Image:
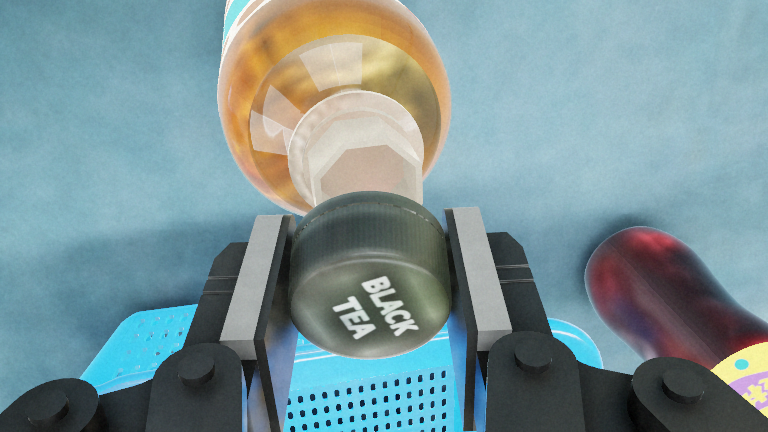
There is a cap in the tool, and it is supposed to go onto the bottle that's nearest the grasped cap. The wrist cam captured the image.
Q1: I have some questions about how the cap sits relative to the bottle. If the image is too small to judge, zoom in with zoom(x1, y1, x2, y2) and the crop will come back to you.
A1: zoom(230, 110, 530, 410)
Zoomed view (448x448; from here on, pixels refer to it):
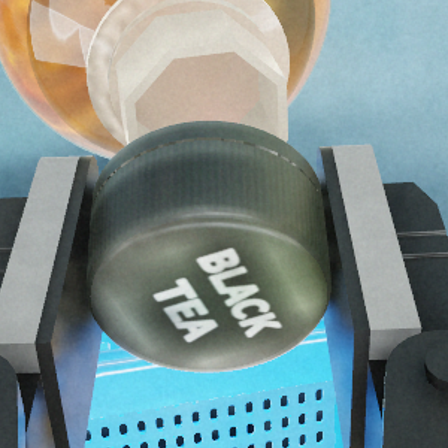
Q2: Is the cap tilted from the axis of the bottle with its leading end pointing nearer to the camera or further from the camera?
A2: Nearer
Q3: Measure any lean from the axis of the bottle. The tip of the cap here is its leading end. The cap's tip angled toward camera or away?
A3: toward
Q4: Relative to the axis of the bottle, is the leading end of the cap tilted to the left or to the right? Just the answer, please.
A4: Right
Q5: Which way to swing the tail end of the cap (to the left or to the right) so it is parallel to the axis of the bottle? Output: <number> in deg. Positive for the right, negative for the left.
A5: 13
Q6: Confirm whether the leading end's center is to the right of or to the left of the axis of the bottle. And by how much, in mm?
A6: Left, 4 mm
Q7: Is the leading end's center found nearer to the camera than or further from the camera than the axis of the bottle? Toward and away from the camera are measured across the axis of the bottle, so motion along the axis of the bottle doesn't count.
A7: Further
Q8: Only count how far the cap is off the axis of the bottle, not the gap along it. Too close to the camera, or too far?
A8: Too far.
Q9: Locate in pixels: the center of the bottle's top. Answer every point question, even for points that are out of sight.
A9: [208, 120]
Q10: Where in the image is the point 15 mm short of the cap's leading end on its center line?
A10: [209, 295]
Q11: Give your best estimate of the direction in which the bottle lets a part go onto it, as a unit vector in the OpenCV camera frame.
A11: [-0.19, -0.47, 0.86]
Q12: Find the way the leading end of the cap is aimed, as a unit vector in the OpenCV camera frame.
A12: [-0.03, -0.67, 0.75]
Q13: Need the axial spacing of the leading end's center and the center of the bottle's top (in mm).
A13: 15 mm
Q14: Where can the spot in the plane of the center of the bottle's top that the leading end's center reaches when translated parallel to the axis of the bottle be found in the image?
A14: [190, 154]
